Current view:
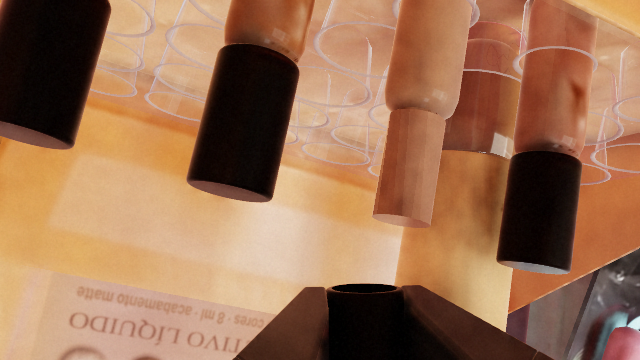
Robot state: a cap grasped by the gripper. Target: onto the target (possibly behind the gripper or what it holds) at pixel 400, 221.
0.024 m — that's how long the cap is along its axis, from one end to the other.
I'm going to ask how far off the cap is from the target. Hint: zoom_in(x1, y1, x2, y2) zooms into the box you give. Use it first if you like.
zoom_in(260, 150, 470, 360)
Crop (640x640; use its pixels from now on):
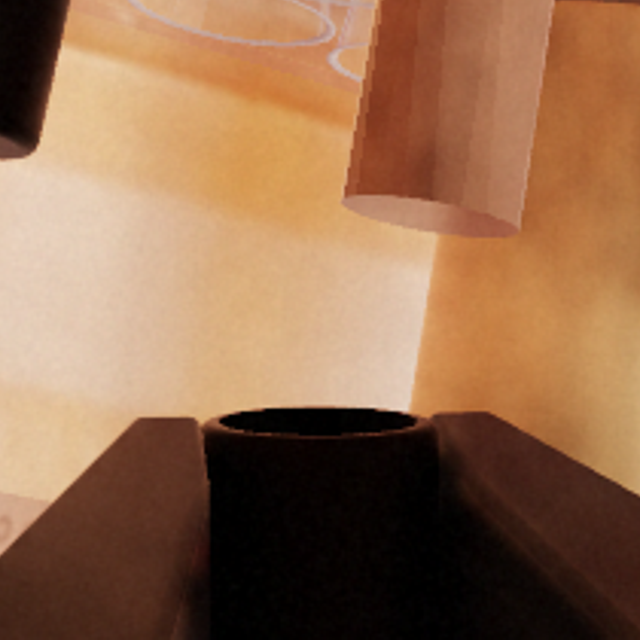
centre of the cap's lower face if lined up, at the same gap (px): [393, 433]
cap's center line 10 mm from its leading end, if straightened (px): [289, 586]

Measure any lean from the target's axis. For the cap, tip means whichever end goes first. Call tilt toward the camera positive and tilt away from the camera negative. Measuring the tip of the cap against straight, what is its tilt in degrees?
+11°

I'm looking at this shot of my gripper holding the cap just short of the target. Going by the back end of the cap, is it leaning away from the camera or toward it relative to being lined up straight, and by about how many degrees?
Away from the camera, 11°

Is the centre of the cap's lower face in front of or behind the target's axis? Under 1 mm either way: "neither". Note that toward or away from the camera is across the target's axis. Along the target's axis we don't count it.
behind

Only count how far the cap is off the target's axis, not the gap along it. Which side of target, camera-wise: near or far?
Far.
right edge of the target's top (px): [519, 232]
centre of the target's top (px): [428, 217]
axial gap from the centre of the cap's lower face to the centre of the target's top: 13 mm

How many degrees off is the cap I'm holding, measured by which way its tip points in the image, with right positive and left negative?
-10°

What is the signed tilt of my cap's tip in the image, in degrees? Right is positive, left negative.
-10°
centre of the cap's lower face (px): [318, 420]
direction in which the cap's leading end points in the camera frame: [-0.01, -1.00, 0.05]
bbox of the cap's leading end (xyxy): [199, 404, 438, 438]
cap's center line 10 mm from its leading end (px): [320, 585]
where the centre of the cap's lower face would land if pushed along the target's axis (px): [354, 210]
